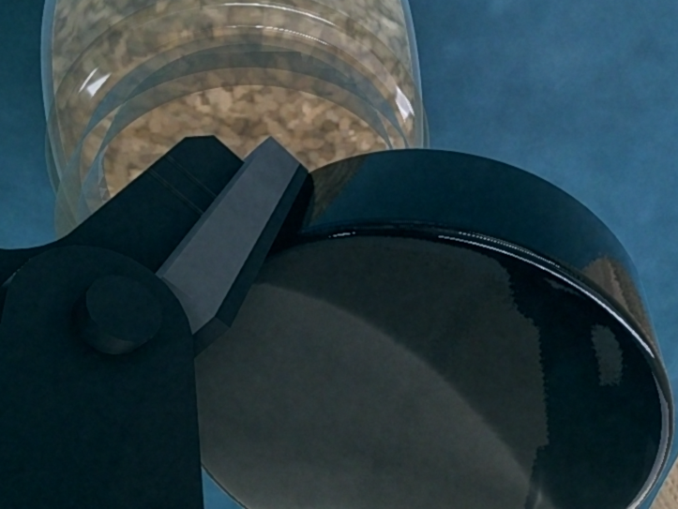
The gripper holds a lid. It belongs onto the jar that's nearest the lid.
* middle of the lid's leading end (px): (435, 331)
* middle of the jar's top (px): (258, 227)
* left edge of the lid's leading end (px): (233, 326)
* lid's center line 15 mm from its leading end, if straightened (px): (462, 410)
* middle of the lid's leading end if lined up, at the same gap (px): (259, 340)
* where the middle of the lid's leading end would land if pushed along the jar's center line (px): (399, 230)
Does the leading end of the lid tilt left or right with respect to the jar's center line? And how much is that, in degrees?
right, 22°
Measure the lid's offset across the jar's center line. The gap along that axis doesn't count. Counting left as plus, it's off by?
-25.2 mm
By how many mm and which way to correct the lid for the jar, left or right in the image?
25.2 mm left
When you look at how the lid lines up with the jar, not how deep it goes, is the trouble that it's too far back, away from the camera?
Yes
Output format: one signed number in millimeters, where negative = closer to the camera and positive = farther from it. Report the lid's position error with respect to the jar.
7.3
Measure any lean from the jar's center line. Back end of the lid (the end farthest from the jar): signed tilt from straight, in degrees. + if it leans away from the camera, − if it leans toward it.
-3°
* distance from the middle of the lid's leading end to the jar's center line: 26.2 mm
